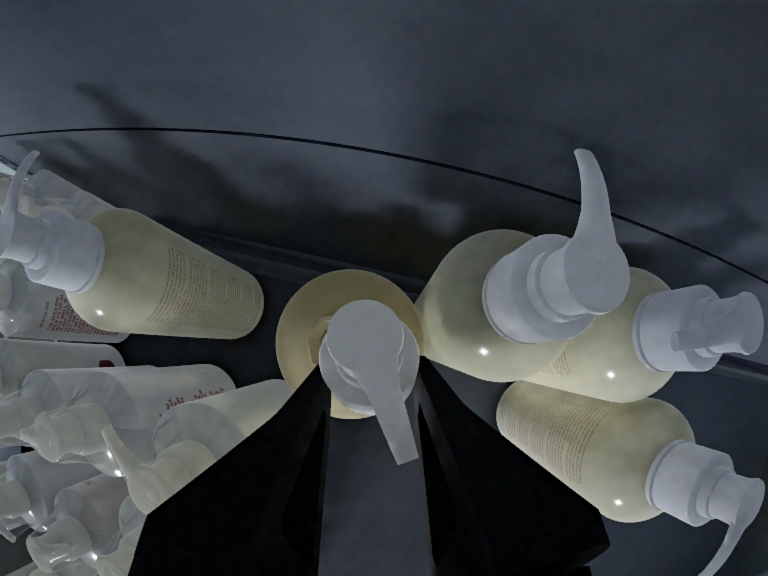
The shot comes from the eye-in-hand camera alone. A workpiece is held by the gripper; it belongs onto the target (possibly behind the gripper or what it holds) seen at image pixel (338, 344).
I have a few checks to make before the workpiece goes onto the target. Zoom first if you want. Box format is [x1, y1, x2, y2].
[290, 250, 520, 480]
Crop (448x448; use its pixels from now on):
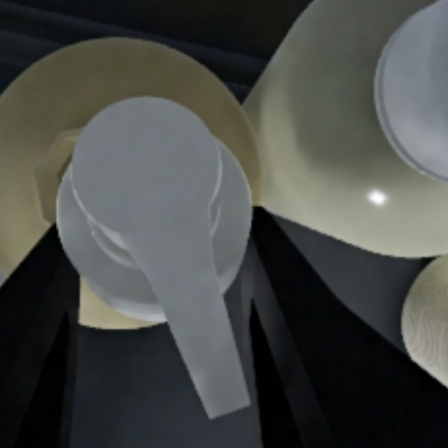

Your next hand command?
Tilt the workpiece's rear end 17° toward the bottom of the picture, pivoting on its leading end. Move the workpiece 13.1 mm to the left and 9.0 mm toward the top of the picture. Then push it straight on.
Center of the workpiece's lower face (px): [159, 237]
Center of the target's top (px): [94, 184]
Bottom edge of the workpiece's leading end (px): [158, 321]
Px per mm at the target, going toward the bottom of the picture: 5.2
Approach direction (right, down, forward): [0.02, 0.15, 0.99]
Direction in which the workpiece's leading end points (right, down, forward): [0.01, 0.44, 0.90]

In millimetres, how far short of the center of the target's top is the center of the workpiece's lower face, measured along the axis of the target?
Unclear when looking along the axis: about 8 to 22 mm. A side view would help.
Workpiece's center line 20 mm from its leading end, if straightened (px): [152, 247]
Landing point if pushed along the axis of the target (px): [162, 231]
